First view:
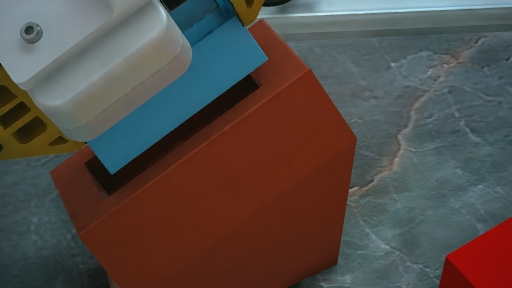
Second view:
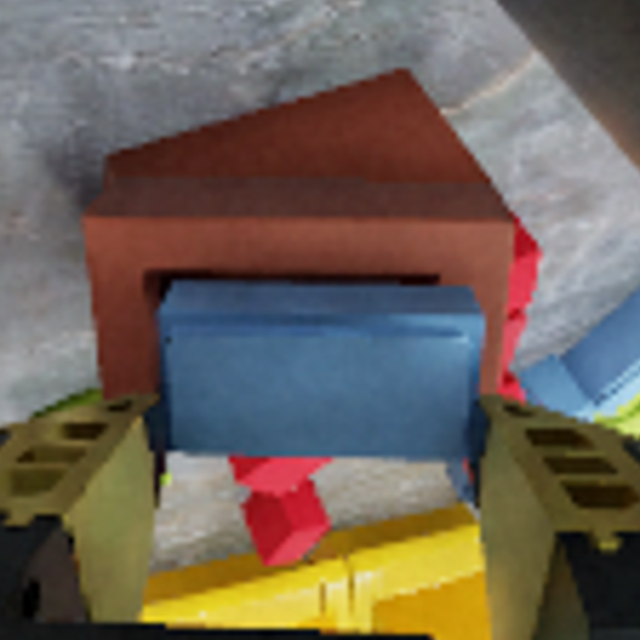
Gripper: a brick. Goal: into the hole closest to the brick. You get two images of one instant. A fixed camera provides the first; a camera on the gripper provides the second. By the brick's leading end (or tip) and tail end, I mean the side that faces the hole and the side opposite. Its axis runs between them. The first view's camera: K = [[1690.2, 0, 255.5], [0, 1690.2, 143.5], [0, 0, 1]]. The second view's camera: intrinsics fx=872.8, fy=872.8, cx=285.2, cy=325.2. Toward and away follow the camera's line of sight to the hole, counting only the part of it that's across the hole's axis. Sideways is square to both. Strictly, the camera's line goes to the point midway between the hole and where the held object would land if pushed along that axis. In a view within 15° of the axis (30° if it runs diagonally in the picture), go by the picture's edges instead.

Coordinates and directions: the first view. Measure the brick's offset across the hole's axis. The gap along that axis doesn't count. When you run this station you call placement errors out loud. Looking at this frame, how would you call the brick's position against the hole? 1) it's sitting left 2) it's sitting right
2
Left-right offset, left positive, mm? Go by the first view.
-6.8 mm
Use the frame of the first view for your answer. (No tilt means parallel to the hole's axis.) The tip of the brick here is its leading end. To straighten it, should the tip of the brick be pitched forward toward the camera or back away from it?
The tip should be pitched back away from the camera.
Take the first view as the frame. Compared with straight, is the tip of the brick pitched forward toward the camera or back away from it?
The tip is pitched forward toward the camera.
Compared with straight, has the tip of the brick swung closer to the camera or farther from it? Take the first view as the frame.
closer
